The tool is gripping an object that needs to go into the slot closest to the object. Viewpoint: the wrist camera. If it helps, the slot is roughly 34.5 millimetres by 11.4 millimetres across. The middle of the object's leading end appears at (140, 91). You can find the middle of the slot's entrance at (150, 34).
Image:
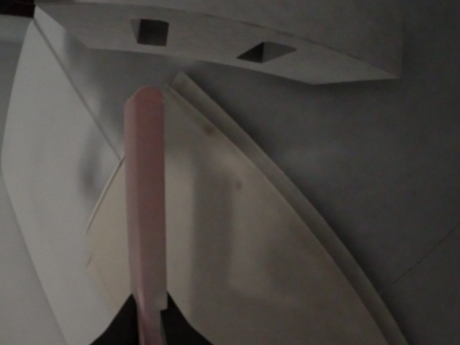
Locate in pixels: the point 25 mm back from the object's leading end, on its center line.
(141, 167)

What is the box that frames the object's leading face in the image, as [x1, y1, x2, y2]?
[126, 82, 157, 98]

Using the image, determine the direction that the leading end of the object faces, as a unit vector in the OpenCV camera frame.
[-0.01, -0.99, -0.11]

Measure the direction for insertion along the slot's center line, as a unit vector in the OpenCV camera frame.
[0.13, -0.97, -0.23]

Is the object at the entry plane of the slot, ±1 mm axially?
No

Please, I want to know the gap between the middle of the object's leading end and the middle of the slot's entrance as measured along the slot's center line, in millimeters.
20 mm

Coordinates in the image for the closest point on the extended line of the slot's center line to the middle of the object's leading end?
(142, 92)

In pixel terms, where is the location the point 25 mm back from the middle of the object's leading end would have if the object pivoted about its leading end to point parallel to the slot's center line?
(132, 165)

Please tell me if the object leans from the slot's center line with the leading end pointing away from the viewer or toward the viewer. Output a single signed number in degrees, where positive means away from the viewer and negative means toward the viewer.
+8

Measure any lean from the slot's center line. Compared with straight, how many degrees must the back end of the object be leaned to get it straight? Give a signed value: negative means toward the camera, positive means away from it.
+8°

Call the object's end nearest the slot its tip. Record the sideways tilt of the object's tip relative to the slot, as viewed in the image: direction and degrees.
Left, 7°

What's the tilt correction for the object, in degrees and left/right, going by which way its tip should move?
7° right

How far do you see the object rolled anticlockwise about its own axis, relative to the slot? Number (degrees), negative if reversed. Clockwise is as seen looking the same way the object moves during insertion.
-13

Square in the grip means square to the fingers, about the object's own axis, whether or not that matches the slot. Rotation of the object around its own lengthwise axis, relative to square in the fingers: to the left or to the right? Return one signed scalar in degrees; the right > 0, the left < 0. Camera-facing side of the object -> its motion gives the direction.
+12

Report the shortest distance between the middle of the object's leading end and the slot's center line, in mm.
1 mm
